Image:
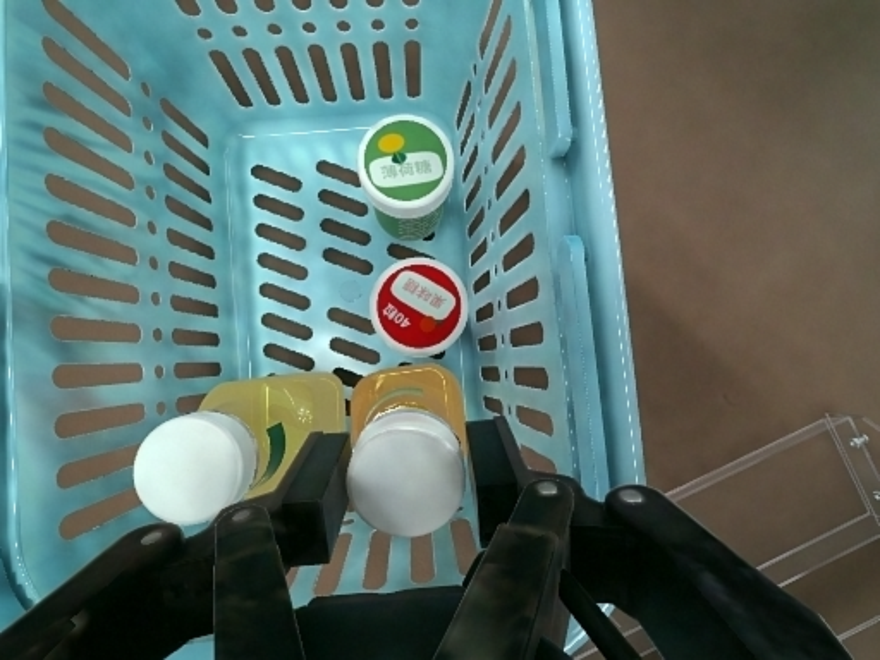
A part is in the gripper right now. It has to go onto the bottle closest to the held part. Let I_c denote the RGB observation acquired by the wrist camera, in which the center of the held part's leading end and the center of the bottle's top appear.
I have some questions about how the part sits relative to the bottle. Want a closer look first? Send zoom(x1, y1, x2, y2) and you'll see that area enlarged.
zoom(300, 350, 500, 550)
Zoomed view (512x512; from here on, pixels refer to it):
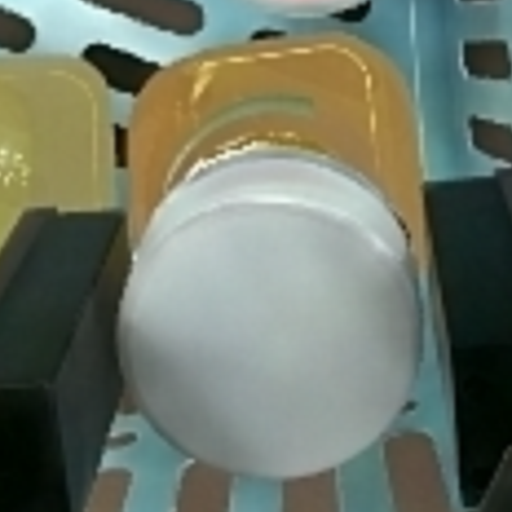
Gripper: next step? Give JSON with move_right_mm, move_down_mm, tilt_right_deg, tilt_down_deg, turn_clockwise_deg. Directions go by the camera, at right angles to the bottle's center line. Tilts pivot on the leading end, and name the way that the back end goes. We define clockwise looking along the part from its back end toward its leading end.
{"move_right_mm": -1.4, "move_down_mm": -1.8, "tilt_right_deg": 1, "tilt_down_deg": -14, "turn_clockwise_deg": 0}
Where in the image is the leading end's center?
x=276, y=282
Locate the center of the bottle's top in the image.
x=268, y=258
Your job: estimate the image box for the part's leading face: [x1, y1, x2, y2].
[135, 147, 417, 411]
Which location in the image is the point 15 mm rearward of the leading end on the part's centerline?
x=271, y=337
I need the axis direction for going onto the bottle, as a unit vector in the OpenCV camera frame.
[-0.05, 0.06, 1.00]
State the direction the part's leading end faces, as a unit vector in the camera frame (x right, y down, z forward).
[-0.02, -0.17, 0.98]
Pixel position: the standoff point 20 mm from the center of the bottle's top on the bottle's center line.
x=263, y=289
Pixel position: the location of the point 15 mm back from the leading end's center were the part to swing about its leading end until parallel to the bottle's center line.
x=274, y=308
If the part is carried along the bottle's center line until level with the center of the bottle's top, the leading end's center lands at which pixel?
x=278, y=270
